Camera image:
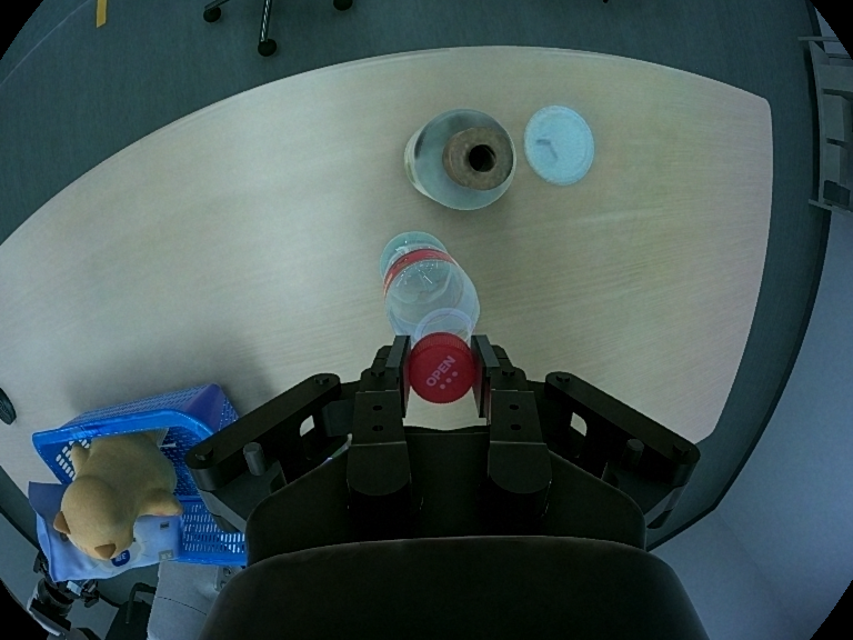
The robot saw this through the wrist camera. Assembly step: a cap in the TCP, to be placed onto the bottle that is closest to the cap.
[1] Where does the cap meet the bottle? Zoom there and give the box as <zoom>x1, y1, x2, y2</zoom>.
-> <zoom>340, 260, 500, 420</zoom>
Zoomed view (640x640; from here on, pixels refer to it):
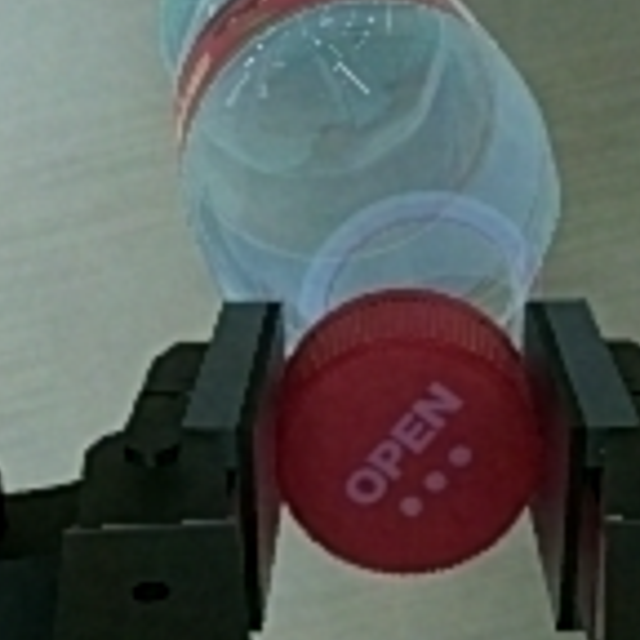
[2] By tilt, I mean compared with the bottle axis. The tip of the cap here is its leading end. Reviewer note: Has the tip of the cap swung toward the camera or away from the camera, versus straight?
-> The tip has swung 11.6° away from the camera.
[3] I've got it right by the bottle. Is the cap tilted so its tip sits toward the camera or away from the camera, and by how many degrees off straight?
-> Tip away from the camera, 11.6°
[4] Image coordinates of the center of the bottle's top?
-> [422, 309]
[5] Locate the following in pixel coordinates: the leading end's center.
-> [405, 407]
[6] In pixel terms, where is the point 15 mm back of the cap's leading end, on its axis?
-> [407, 466]
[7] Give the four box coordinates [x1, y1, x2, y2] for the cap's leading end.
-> [279, 288, 531, 518]
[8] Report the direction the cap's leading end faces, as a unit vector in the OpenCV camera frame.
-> [0.02, -0.29, 0.96]
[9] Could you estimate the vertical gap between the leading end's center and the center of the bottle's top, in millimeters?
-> 23 mm
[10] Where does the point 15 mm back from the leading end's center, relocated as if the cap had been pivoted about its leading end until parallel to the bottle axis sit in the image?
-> [432, 483]
